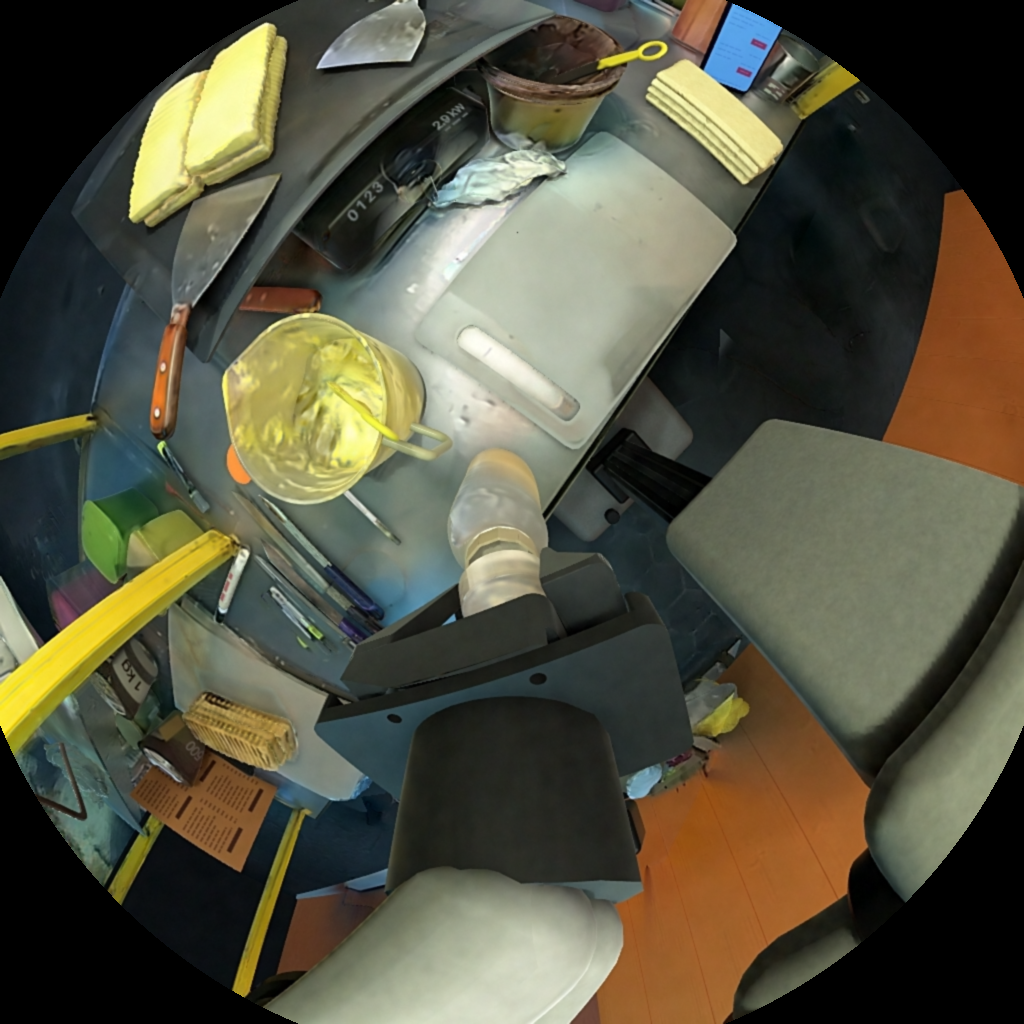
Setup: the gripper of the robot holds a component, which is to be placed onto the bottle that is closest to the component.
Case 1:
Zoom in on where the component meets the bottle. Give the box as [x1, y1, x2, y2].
[440, 510, 610, 680]
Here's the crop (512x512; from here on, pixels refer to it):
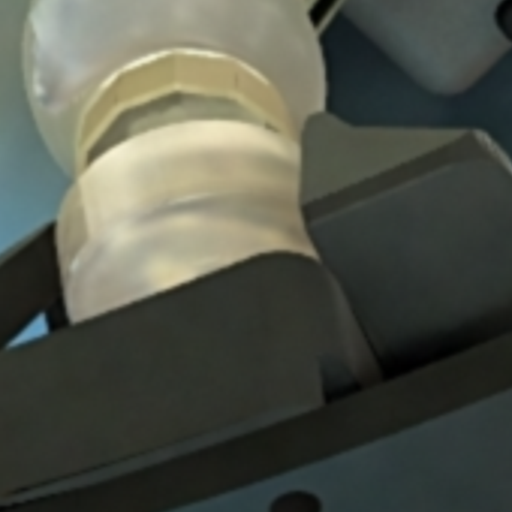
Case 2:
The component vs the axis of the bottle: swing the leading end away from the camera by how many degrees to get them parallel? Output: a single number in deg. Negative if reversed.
19.5
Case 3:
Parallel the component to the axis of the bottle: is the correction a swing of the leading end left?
no
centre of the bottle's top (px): (189, 193)
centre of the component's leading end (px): (192, 216)
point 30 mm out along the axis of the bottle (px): (191, 289)
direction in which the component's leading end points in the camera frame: [-0.13, -0.60, 0.79]
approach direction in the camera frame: [-0.03, -0.31, 0.95]
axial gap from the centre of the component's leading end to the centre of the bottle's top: 8.0 mm
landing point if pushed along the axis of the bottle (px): (191, 193)
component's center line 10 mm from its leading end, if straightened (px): (192, 247)
